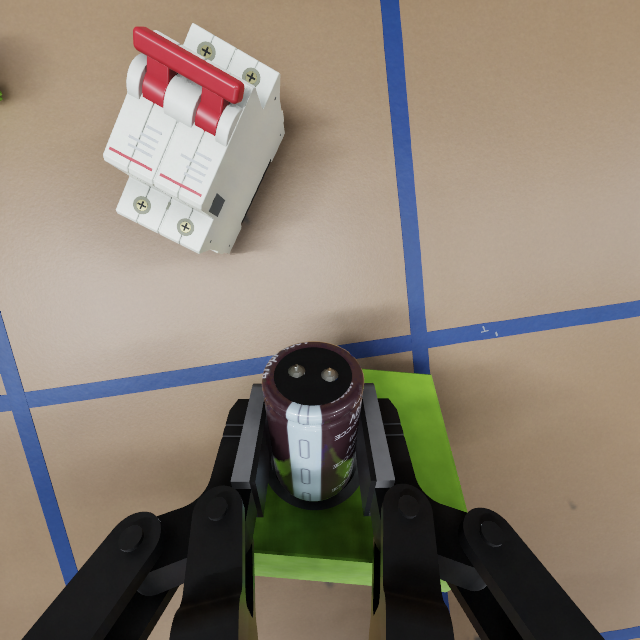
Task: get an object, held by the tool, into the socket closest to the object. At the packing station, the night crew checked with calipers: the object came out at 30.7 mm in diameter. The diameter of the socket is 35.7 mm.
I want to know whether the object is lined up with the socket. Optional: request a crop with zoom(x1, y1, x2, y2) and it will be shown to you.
zoom(240, 370, 490, 620)
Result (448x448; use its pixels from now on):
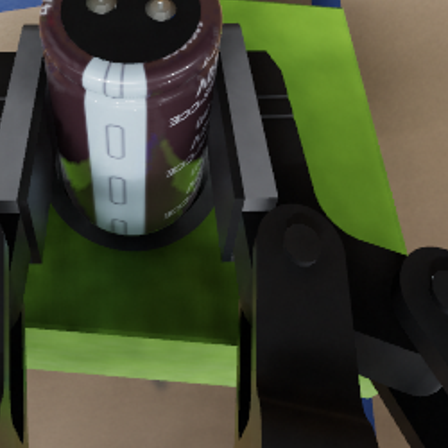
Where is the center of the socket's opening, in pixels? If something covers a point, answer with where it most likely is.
(133, 146)
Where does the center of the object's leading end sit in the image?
(132, 164)
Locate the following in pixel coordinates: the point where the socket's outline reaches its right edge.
(211, 156)
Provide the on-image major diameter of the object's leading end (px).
139
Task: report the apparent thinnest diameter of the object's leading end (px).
134
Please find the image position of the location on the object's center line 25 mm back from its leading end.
(131, 96)
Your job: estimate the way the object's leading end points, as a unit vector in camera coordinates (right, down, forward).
[-0.01, 0.80, 0.60]
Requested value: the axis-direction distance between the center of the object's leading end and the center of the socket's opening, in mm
2
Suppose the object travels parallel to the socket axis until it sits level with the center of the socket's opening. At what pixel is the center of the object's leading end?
(132, 167)
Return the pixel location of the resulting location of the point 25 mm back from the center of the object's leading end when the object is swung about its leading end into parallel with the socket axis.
(139, 105)
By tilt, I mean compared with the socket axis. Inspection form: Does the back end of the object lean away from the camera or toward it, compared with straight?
The back end leans 4° away from the camera.
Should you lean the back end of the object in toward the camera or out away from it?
toward
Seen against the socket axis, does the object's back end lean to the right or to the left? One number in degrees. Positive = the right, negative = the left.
-4
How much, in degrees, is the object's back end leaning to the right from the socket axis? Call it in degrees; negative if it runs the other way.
-4
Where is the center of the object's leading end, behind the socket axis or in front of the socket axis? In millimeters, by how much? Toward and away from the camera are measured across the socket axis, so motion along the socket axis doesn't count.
5 mm in front
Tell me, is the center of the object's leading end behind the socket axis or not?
No
